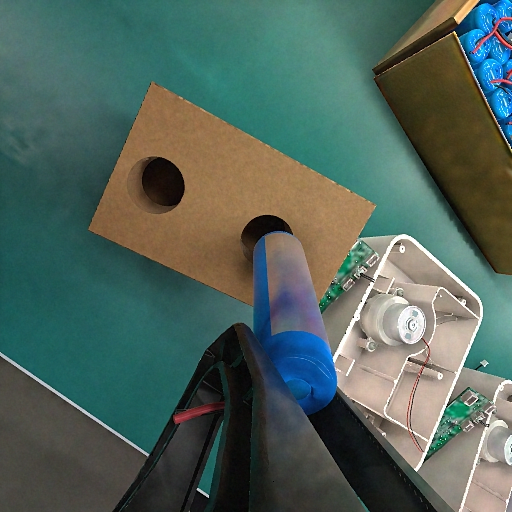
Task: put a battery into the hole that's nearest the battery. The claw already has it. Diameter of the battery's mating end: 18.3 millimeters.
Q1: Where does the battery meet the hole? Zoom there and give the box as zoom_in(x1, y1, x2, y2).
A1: zoom_in(120, 170, 370, 420)
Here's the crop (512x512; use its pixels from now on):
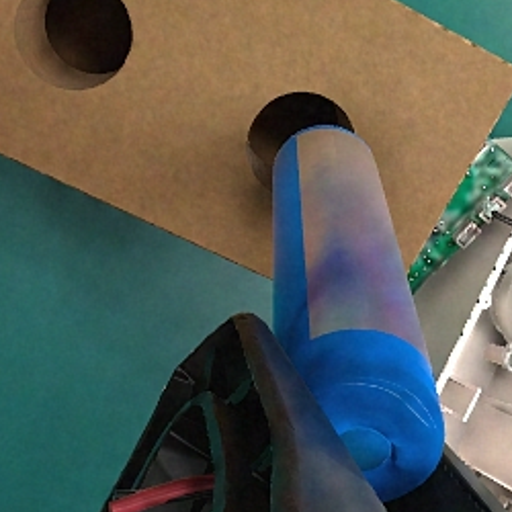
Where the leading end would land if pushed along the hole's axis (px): [321, 165]
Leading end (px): [323, 170]
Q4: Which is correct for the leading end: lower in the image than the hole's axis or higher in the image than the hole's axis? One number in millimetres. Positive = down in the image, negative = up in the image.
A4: 4
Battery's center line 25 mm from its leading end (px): [333, 244]
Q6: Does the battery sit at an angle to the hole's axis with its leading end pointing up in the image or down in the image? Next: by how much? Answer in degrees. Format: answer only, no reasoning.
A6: 12.5 degrees up
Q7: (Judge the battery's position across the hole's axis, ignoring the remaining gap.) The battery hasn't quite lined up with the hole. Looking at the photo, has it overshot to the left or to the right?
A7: It has overshot to the right.
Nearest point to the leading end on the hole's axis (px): [303, 150]
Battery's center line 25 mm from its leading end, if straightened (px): [345, 210]
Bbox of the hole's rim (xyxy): [246, 91, 355, 199]
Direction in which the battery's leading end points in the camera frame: [-0.01, -0.45, 0.89]
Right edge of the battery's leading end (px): [374, 170]
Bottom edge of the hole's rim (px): [300, 199]
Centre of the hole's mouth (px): [301, 146]
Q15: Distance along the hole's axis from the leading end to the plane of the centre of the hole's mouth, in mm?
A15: Unclear when looking along the axis: probably 1 to 16 mm. A side view would help.
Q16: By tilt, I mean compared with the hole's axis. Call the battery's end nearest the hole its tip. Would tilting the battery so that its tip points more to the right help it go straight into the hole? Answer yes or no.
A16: no
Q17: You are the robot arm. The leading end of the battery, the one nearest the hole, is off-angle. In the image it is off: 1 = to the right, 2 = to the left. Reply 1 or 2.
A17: 1
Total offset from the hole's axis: 5 mm
